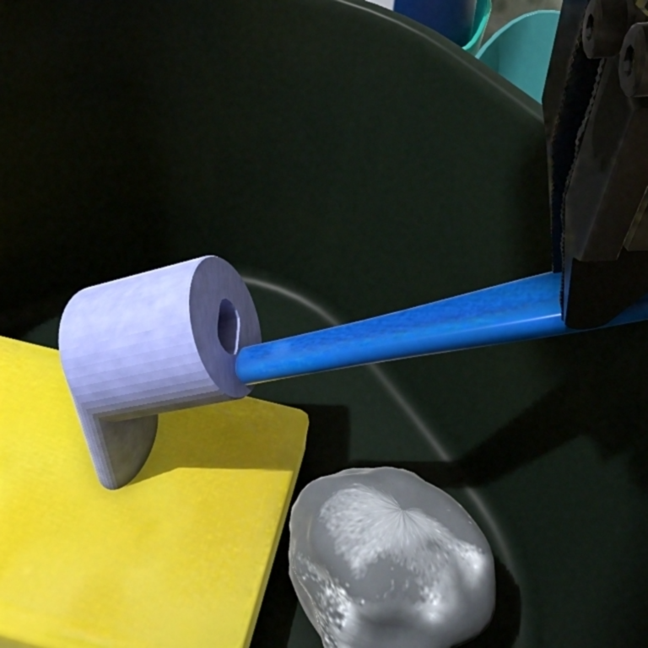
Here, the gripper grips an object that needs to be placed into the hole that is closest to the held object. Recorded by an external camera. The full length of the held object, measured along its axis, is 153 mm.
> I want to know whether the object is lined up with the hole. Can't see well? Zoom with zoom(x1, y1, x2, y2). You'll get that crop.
zoom(190, 240, 430, 480)
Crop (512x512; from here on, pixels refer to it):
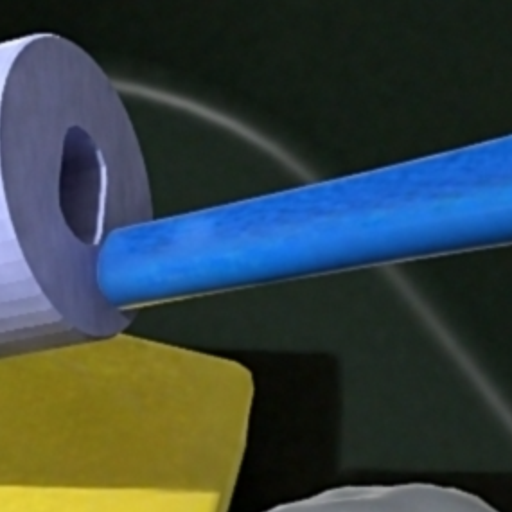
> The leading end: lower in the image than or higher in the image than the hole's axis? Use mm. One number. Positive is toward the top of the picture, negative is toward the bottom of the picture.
-9.8
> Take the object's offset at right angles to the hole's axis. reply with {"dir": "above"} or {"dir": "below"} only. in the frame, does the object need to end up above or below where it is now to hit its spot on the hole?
{"dir": "above"}
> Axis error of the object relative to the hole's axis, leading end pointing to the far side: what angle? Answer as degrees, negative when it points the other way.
1
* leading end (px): (105, 272)
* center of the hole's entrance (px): (83, 185)
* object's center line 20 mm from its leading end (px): (272, 237)
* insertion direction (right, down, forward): [-0.92, 0.20, 0.33]
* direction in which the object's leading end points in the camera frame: [-0.92, 0.21, 0.35]
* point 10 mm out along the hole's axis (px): (165, 166)
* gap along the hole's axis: 0.6 mm
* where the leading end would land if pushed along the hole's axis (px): (100, 273)
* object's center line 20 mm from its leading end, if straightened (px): (274, 238)
